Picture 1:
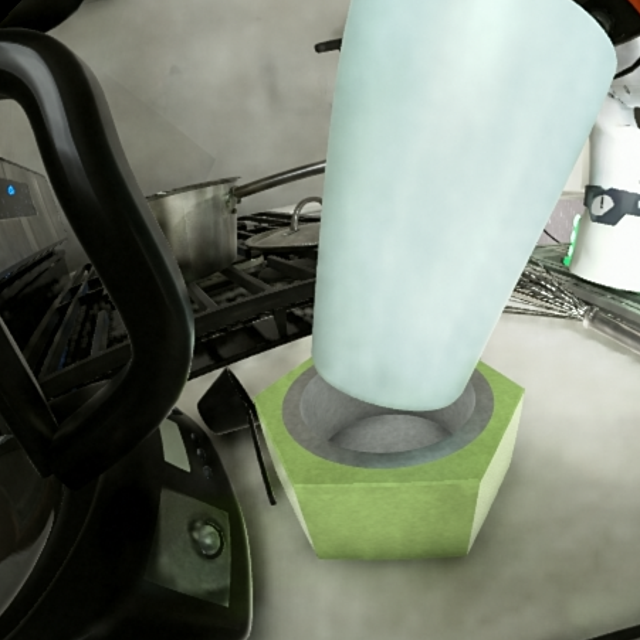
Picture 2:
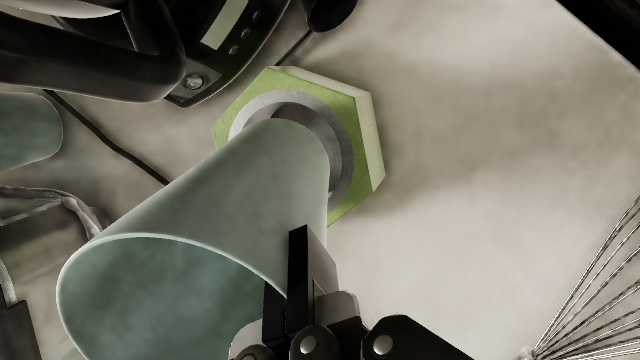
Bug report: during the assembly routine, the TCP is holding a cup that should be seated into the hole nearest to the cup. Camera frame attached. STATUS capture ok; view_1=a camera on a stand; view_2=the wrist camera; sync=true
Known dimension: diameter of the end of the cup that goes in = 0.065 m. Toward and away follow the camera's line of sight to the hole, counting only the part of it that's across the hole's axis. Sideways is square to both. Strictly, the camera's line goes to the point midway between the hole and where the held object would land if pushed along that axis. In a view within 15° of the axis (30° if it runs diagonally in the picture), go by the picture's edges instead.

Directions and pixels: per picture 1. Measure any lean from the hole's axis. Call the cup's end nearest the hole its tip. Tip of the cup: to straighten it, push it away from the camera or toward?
Away
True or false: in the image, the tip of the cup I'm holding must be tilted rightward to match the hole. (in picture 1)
True
